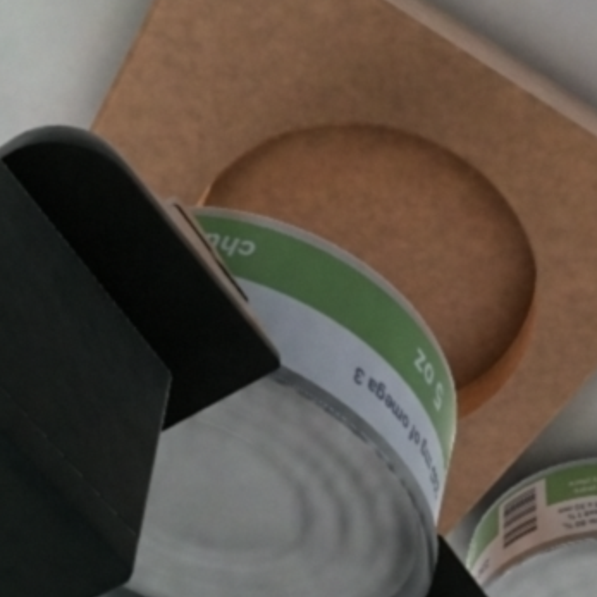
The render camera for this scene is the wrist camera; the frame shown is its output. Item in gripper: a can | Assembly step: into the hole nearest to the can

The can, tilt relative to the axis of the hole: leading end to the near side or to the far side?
Near side

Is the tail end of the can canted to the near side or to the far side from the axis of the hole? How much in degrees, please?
Far side, 15 degrees

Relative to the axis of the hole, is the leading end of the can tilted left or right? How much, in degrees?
Right, 1 degree

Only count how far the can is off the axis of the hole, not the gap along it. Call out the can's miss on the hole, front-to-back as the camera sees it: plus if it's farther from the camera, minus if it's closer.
-1.0 mm

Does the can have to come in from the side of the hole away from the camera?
No

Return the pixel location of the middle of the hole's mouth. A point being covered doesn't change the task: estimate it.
(355, 293)

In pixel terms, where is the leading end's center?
(249, 368)

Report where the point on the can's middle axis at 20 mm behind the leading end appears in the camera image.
(214, 447)

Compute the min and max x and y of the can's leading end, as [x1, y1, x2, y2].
[57, 201, 453, 498]

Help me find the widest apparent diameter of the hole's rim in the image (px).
360 px

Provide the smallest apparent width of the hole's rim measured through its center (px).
314 px

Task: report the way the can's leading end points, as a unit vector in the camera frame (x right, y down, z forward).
[0.24, -0.62, 0.74]

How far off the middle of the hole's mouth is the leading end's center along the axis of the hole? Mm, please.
43.9 mm

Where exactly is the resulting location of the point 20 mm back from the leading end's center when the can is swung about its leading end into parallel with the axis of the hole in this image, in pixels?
(223, 428)

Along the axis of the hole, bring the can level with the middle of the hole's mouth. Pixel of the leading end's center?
(292, 267)
